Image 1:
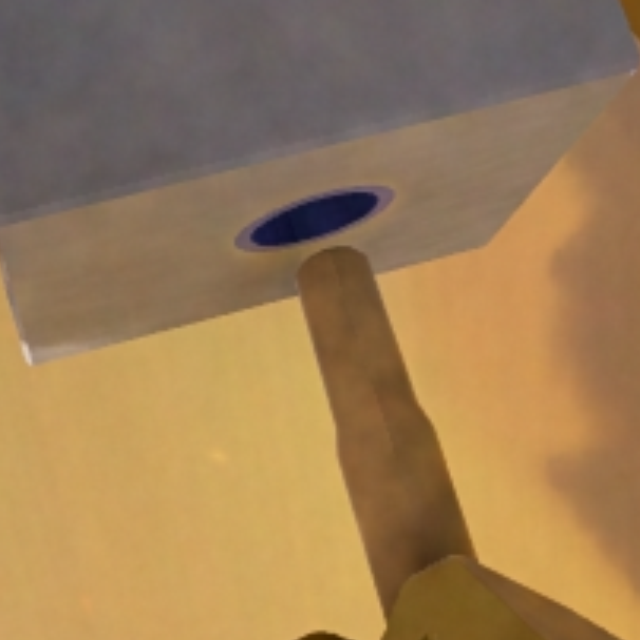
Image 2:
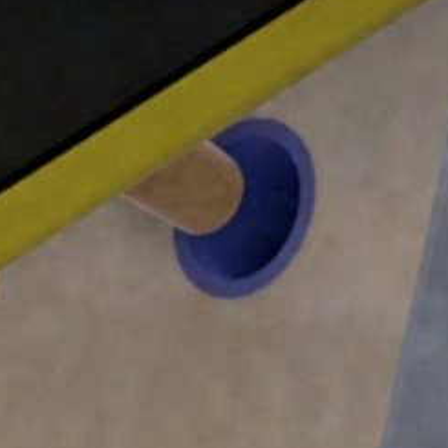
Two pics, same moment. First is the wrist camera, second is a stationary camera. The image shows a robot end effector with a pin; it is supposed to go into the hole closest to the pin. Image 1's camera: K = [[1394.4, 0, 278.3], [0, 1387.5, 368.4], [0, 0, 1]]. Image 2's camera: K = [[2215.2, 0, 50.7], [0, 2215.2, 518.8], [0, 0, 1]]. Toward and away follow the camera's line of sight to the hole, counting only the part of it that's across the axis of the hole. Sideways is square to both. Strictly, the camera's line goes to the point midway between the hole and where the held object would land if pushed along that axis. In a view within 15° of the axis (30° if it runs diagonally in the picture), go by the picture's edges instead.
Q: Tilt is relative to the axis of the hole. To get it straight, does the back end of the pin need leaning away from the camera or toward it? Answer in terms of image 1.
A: Away from the camera
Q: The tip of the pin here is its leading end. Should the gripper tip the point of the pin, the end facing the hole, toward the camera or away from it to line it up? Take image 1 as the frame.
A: Toward the camera
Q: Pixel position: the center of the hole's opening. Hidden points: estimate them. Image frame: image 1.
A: (314, 220)
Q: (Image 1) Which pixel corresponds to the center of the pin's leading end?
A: (329, 262)
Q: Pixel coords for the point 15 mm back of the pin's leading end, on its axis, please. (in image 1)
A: (388, 450)
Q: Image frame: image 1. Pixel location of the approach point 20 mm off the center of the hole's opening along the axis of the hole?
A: (398, 482)
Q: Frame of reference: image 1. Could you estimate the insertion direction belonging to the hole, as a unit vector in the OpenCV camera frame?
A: [-0.29, -0.94, 0.18]
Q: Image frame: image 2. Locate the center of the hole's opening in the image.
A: (242, 208)
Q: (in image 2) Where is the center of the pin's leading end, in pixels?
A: (209, 195)
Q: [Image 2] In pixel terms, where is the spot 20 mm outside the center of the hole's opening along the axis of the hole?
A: (26, 123)
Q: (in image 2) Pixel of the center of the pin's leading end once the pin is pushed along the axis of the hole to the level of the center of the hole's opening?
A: (242, 209)
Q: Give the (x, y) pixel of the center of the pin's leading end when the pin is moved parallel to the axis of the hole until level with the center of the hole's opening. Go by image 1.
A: (315, 219)
